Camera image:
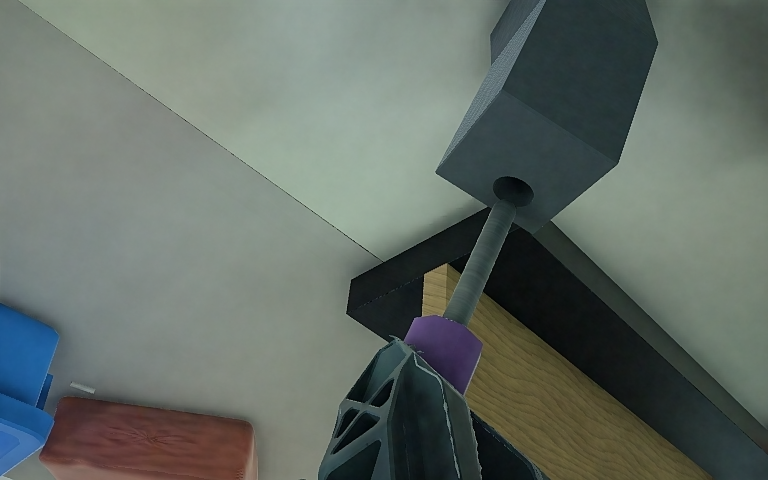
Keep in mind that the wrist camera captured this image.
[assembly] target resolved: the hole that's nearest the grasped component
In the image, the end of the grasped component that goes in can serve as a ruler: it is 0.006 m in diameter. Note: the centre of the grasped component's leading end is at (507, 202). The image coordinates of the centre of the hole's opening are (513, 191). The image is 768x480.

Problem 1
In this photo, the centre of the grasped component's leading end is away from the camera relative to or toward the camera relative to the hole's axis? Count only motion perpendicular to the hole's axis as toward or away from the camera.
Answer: Away
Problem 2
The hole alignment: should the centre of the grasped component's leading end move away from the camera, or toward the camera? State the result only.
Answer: Toward
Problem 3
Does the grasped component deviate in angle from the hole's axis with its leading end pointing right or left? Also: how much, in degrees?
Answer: 0°
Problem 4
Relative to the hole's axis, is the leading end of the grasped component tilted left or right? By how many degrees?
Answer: 0°
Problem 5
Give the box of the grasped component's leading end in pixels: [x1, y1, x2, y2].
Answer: [498, 195, 517, 209]
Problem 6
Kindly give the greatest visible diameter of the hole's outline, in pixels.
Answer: 43
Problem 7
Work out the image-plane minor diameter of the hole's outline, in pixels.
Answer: 28
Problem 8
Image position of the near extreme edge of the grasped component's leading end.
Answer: (510, 196)
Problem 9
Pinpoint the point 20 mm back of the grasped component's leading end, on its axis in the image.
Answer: (481, 262)
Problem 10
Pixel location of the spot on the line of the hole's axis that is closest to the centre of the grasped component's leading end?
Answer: (511, 194)
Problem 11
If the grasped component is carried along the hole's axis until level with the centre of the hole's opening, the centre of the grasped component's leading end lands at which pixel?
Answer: (509, 200)
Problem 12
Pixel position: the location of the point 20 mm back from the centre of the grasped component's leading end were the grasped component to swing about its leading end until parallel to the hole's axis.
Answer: (481, 262)
